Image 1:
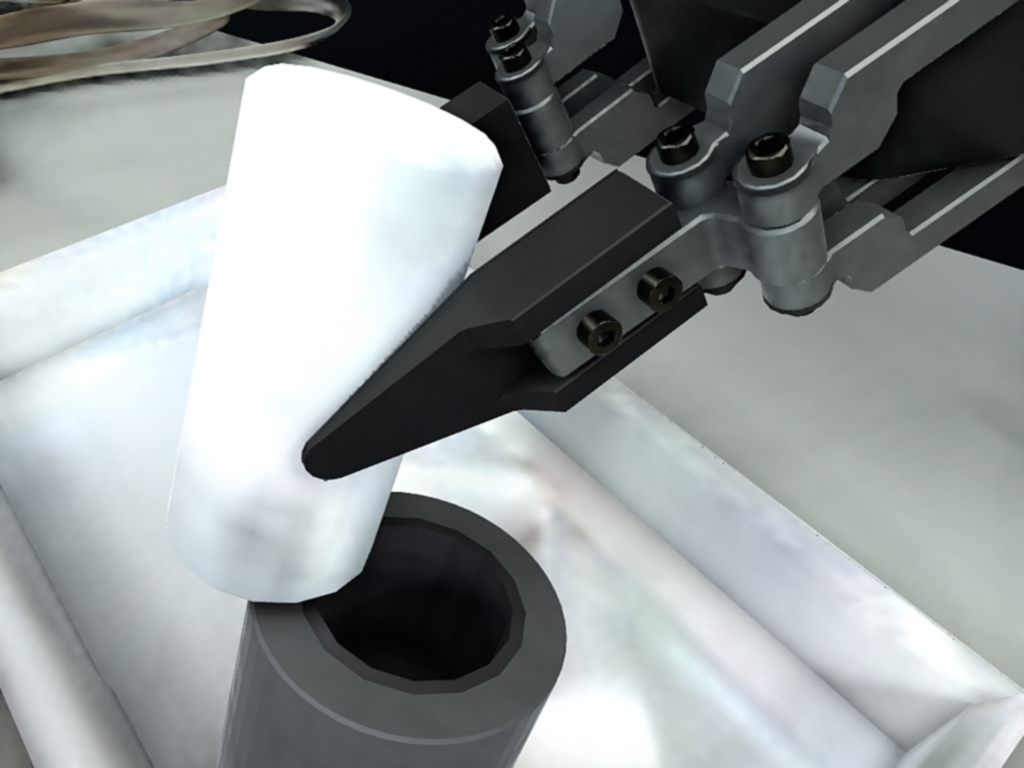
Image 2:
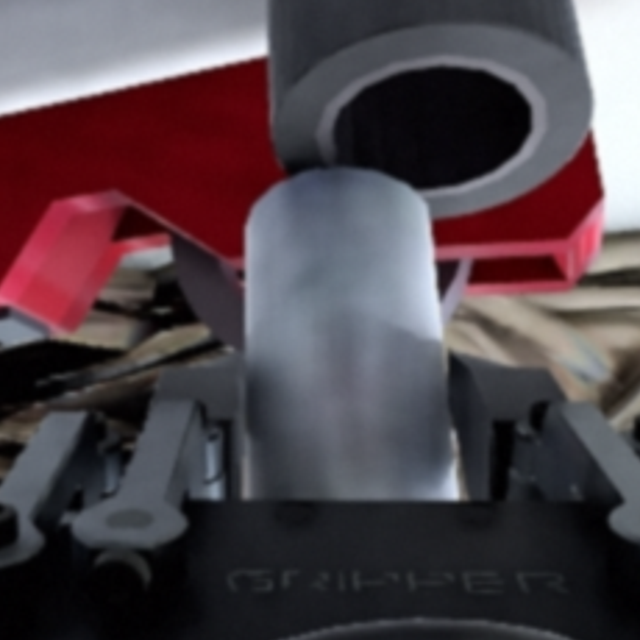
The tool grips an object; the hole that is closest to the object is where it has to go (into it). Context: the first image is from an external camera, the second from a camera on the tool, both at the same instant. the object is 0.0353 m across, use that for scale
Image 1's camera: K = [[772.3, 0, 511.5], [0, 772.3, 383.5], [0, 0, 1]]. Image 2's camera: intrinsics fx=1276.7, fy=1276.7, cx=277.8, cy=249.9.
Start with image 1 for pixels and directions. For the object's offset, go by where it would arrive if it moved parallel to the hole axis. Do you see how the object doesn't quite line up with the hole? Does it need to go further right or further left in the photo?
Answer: It needs to go further right.
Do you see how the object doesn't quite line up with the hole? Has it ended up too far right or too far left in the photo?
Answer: It's ended up too far left.
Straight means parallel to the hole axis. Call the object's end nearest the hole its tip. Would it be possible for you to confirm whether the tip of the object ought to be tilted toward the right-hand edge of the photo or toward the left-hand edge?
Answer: It ought to be tilted toward the right-hand edge.
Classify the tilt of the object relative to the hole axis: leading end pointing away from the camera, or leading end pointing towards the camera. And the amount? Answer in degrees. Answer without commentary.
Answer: 2.2° towards
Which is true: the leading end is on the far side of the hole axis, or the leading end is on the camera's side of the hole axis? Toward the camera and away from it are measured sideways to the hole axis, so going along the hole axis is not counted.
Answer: far side
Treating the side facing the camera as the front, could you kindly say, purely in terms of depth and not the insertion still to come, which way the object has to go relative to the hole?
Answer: Toward the front
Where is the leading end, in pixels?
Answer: [270, 536]
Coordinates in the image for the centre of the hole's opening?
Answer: [417, 595]
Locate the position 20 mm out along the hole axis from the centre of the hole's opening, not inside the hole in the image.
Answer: [445, 514]
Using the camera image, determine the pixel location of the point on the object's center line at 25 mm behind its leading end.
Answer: [300, 424]
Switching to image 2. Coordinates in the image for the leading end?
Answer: [337, 217]
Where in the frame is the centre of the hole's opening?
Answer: [431, 132]
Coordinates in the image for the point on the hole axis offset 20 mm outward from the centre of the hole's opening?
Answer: [442, 223]
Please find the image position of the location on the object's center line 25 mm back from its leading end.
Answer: [343, 325]
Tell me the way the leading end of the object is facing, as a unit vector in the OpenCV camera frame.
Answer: [-0.01, -0.81, 0.58]
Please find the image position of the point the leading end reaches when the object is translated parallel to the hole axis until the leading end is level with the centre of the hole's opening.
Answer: [337, 207]
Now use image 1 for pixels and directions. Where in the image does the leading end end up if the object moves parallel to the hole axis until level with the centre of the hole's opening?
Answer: [268, 546]
